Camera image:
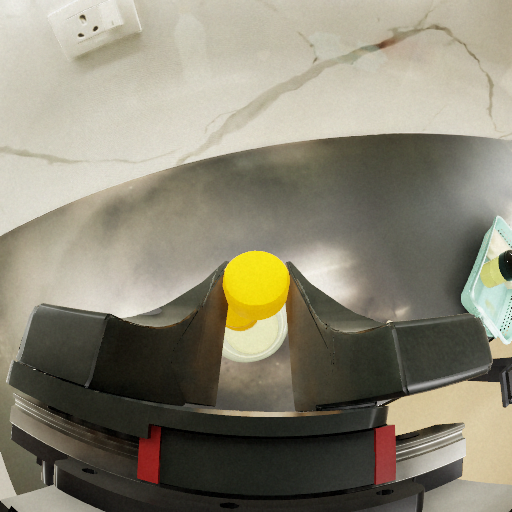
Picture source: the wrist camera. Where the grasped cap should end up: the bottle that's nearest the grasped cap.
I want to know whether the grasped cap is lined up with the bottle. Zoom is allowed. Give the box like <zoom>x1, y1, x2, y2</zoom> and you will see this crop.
<zoom>180, 240, 310, 370</zoom>
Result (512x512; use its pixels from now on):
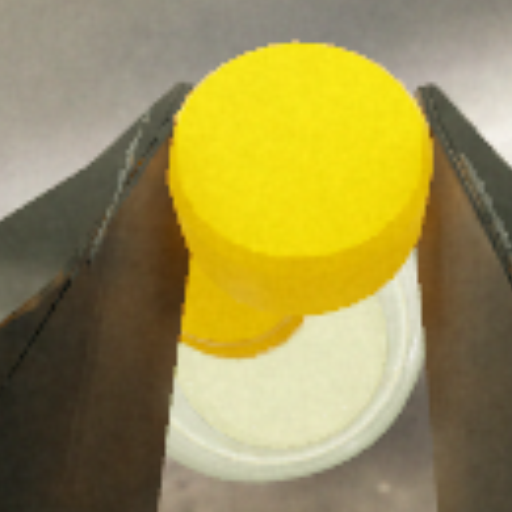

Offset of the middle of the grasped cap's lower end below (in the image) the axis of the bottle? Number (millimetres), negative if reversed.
-3

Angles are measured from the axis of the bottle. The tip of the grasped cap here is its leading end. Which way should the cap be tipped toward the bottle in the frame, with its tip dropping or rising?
rising

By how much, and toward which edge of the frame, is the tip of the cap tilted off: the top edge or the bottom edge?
14° toward the bottom edge

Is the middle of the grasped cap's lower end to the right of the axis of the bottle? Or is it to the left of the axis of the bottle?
right

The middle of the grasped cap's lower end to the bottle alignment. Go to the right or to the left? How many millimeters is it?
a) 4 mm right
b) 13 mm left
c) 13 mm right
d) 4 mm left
b

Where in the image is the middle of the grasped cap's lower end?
(301, 203)

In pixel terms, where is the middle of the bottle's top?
(226, 261)

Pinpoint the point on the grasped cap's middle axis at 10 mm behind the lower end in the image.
(299, 167)

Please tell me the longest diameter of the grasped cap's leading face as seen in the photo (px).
243

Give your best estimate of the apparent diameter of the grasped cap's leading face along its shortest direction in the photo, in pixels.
216

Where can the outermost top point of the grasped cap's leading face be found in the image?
(302, 100)

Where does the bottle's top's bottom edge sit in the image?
(225, 343)

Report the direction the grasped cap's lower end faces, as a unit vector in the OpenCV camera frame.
[0.02, 0.57, 0.82]

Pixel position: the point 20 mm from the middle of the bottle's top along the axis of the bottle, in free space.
(213, 240)

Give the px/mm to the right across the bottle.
6.1

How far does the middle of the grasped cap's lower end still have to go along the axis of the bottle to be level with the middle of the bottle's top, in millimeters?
Can't tell exactly when looking along the axis: about 27 to 44 mm. A side view would help.

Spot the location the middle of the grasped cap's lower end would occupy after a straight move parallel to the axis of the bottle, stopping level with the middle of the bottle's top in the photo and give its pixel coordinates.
(304, 242)

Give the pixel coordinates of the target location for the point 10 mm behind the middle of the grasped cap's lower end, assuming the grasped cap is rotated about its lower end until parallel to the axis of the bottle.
(300, 186)
